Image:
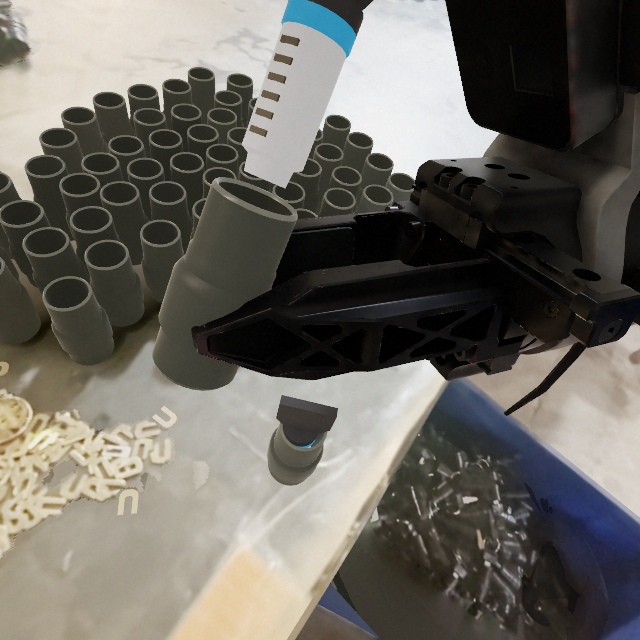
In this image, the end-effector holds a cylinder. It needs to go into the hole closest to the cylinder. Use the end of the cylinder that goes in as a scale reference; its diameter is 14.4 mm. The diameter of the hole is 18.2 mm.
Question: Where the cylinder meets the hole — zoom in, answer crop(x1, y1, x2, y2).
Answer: crop(190, 0, 510, 320)
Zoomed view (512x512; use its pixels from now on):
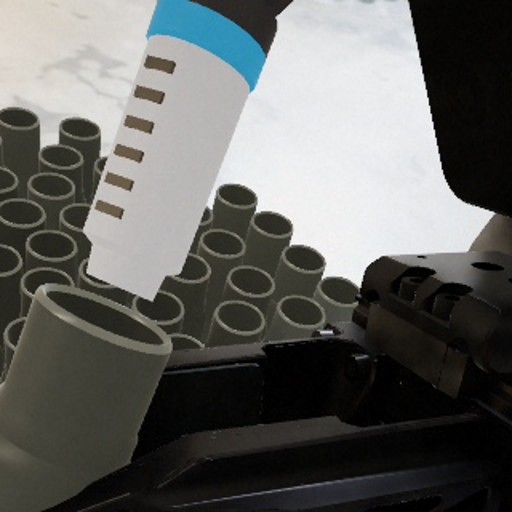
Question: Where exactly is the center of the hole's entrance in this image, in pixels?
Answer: (107, 314)
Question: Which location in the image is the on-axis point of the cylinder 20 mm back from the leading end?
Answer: (171, 144)
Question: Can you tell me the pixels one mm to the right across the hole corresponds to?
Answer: 7.1
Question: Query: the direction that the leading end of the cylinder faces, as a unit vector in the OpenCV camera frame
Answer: [-0.38, 0.89, 0.25]
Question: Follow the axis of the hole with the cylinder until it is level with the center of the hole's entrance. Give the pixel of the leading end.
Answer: (109, 315)
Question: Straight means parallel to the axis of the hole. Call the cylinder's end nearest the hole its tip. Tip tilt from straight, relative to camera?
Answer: 9° toward the camera.
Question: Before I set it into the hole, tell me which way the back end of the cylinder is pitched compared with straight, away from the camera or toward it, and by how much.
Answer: Away from the camera by 9°
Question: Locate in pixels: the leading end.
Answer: (119, 287)
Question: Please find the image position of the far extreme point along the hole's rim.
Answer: (112, 302)
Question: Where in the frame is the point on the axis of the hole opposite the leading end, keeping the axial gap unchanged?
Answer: (118, 286)
